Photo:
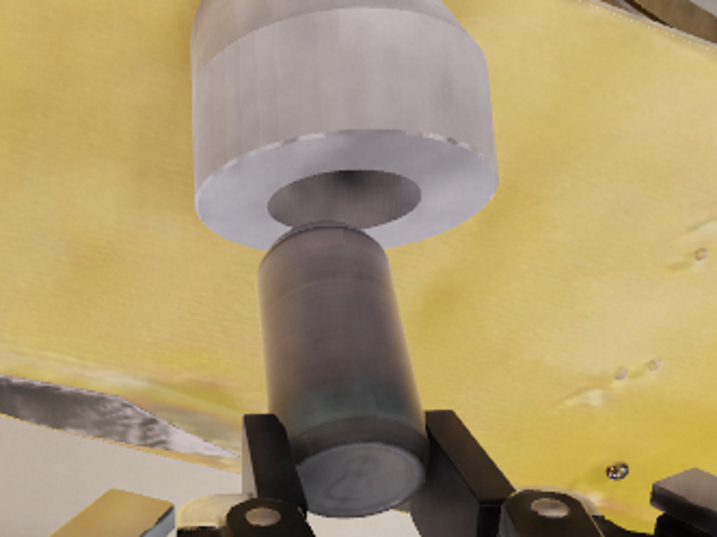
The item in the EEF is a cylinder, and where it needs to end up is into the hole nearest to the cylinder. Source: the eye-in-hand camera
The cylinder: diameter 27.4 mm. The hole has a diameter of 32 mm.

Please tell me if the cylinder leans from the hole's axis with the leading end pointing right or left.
left
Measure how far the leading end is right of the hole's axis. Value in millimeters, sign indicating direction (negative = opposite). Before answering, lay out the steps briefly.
Leading end at (320, 264), hole at (343, 203)
Gap along the axis ≈ 13.0 mm
Pushed straight in, it lands at (317, 206)
Its miss has a component of 26.5 px left
Scale that way ≈ 4.82 px/mm
Offset = 26.5 / 4.82 = 5.5 mm
=> -5.5
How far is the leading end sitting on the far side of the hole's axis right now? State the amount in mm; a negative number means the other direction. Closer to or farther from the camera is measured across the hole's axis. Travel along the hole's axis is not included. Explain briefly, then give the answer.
Leading end at (320, 264), hole at (343, 203)
Gap along the axis ≈ 13.0 mm
Pushed straight in, it lands at (317, 206)
Its miss has a component of 0.8 px away from the camera
Scale that way ≈ 1.9 px/mm
Offset = 0.8 / 1.9 = 0.4 mm
=> +0.4
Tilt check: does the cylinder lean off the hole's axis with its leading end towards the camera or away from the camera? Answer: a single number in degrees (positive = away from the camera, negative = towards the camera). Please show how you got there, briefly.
If it were straight, the cylinder would be seen about 70° from end-on
It's seen about 44° from end-on
Its back end leans 70 - 44 = 26° towards the camera, so its leading end points away from the camera
=> +26
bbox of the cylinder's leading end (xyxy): [260, 218, 380, 306]
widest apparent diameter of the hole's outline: 155 px
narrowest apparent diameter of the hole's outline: 61 px
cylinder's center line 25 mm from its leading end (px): (334, 354)
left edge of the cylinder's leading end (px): (260, 272)
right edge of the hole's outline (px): (421, 197)
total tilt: 27°
